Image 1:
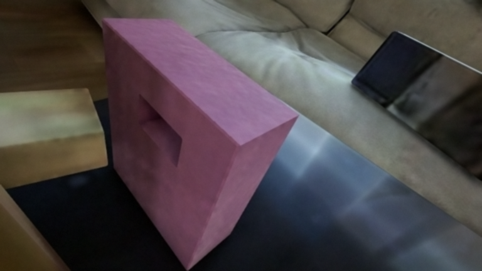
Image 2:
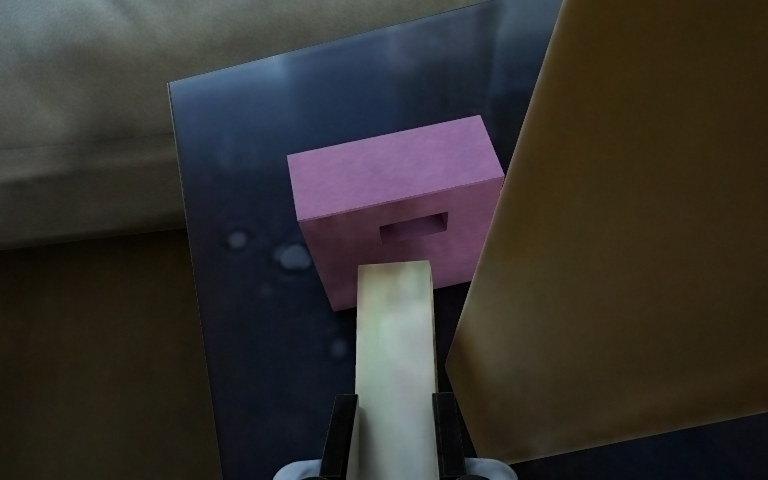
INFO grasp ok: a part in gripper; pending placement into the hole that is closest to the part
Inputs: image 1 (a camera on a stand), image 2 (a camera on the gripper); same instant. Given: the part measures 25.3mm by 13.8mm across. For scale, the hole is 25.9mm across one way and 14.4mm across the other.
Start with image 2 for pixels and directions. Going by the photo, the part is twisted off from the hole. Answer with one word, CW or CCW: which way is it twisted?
CCW
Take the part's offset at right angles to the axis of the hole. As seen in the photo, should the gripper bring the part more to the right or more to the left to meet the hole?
It should bring it more to the right.
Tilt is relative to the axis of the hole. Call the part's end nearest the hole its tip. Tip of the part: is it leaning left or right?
Right.
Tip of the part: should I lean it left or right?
Left.
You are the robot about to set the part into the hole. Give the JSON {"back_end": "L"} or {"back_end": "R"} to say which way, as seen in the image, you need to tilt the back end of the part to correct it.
{"back_end": "R"}
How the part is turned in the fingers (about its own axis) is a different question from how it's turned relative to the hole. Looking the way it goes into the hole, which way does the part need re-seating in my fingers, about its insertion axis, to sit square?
Clockwise
